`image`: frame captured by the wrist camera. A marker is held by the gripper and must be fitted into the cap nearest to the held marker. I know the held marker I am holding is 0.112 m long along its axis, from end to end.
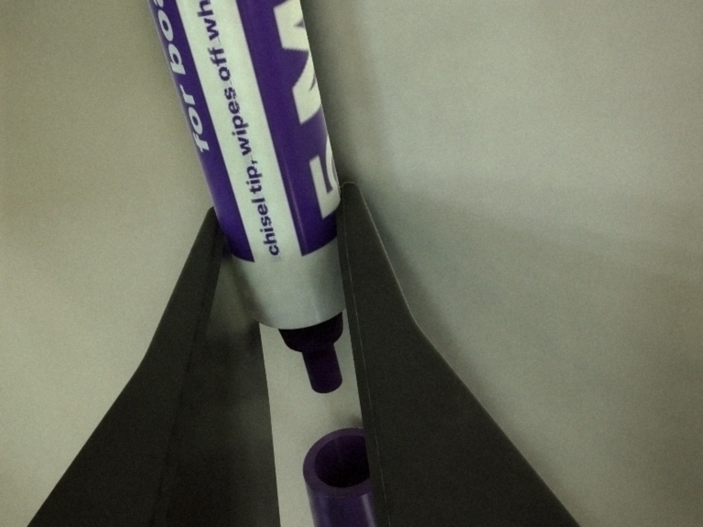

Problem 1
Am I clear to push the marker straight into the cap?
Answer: Yes. It's lined up and straight, so slide it straight in.
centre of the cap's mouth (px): [346, 460]
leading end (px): [329, 391]
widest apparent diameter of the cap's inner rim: 67 px
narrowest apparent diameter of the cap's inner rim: 50 px
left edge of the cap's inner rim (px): [314, 469]
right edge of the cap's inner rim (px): [378, 451]
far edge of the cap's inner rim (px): [340, 436]
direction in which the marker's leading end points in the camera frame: [0.18, 0.82, 0.54]
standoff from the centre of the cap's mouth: 16 mm
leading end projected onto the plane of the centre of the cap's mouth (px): [347, 459]
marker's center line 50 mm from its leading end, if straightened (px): [248, 91]
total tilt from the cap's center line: 1°
